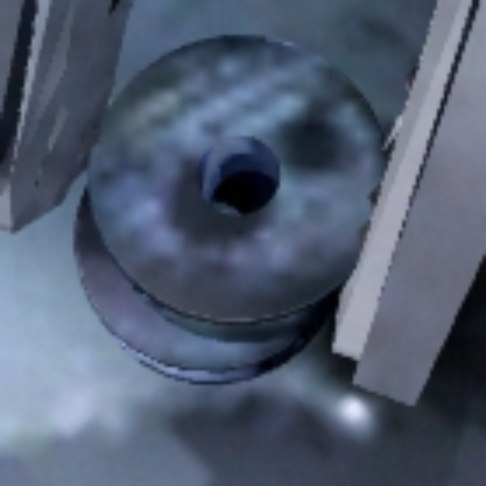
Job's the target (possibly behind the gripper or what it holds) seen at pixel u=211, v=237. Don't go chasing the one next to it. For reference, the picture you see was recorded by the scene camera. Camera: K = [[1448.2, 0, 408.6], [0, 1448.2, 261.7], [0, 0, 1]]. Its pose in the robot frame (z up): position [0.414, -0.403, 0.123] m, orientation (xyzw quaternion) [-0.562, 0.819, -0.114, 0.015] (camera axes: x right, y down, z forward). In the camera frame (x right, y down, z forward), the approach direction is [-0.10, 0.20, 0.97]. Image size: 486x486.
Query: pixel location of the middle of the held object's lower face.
(248, 206)
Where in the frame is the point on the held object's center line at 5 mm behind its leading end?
(243, 189)
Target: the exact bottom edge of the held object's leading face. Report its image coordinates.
(244, 345)
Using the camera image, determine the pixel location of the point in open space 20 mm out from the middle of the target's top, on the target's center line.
(203, 171)
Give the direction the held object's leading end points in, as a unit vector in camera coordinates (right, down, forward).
[-0.04, 0.22, 0.98]
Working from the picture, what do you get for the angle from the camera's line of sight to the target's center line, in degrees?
13°
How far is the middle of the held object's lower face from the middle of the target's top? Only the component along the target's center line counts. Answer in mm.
Unclear when looking along the axis: probably 0 to 10 mm. A side view would settle it.
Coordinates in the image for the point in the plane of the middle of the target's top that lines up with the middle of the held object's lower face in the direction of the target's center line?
(248, 218)
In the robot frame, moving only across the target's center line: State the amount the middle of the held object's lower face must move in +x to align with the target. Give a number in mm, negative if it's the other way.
-0.4
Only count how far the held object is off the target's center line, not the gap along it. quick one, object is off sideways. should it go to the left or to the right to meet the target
to the left
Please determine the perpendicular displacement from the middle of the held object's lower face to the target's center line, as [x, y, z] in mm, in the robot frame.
[-0.4, 3.3, 0.0]
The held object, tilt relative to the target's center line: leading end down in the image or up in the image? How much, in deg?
Down, 1°
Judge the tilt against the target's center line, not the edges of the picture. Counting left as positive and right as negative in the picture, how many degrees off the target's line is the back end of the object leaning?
4°
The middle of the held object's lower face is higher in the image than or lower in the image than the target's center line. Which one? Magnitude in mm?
Higher, 1.6 mm
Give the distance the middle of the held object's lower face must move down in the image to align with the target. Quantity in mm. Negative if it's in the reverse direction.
1.6
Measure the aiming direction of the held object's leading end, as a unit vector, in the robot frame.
[-0.04, -0.06, -1.00]
